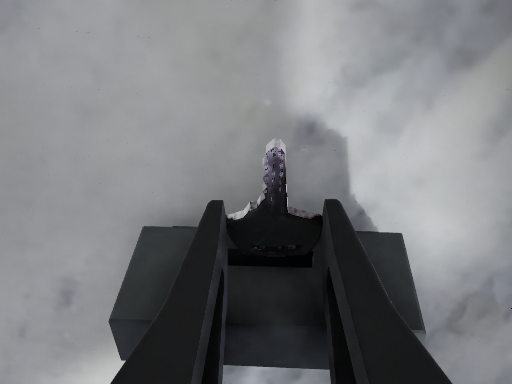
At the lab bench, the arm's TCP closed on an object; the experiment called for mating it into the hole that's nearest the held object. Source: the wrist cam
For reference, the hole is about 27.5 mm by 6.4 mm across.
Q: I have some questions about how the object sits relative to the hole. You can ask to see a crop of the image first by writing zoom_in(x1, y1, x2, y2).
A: zoom_in(110, 20, 420, 330)
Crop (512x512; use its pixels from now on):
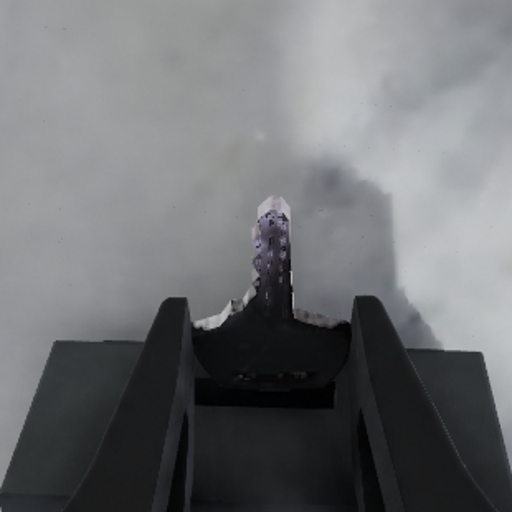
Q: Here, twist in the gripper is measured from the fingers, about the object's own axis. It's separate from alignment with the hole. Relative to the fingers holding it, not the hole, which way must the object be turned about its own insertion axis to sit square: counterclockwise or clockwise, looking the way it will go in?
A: Counterclockwise
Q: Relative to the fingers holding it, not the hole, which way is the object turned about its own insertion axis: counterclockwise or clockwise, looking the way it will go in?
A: Clockwise
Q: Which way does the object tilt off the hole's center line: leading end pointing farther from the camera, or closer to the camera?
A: farther
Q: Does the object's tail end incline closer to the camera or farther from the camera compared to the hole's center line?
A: closer
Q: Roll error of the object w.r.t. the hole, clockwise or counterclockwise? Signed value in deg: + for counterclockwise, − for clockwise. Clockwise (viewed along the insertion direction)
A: 1.6
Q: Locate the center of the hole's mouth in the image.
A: (252, 392)
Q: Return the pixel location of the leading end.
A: (270, 385)
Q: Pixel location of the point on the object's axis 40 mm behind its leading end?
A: (274, 234)
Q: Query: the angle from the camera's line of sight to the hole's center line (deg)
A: 44.6°
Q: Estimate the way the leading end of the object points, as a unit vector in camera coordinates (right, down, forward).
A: [0.02, 0.57, 0.82]
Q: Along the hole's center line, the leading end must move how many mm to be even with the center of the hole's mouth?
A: 2 mm
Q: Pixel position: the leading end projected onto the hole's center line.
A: (251, 384)
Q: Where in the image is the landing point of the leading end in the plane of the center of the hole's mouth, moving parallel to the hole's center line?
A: (271, 393)
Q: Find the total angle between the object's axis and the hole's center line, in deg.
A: 17.6°
